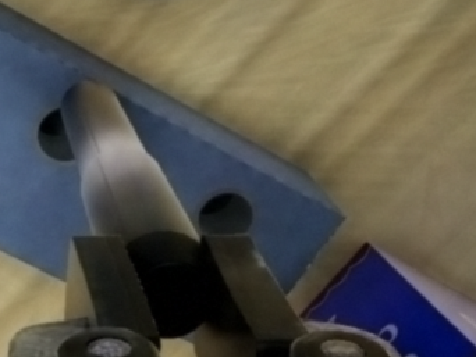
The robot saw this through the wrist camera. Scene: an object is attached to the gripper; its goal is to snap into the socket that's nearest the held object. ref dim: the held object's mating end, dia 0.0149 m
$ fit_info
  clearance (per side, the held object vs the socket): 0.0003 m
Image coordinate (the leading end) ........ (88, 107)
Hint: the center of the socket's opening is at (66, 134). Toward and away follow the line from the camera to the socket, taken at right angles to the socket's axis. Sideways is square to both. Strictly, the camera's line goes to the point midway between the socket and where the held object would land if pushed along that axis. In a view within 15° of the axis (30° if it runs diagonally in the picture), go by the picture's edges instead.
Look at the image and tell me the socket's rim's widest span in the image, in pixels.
58

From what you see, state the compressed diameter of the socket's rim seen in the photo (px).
53

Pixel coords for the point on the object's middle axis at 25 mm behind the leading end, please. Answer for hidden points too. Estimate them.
(99, 133)

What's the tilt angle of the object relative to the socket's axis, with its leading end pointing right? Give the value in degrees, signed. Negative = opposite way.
0

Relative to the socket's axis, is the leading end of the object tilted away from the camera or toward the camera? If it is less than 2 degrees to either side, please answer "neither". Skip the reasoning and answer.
away

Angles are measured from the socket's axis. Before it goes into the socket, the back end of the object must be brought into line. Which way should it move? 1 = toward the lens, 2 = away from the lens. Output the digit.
2

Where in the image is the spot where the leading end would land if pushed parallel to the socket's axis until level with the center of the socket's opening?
(85, 99)

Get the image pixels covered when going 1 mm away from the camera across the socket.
3.4

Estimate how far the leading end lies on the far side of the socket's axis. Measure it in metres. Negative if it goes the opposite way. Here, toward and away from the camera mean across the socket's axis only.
-0.0072

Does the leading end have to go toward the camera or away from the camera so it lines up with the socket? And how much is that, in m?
0.0072 m away

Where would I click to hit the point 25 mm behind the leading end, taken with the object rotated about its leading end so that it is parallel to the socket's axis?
(104, 141)

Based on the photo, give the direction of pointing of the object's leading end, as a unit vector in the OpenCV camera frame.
[-0.02, -0.31, 0.95]

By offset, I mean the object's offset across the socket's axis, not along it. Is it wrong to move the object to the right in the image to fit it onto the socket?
Yes

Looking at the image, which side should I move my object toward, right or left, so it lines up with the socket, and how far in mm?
Left, 8.1 mm
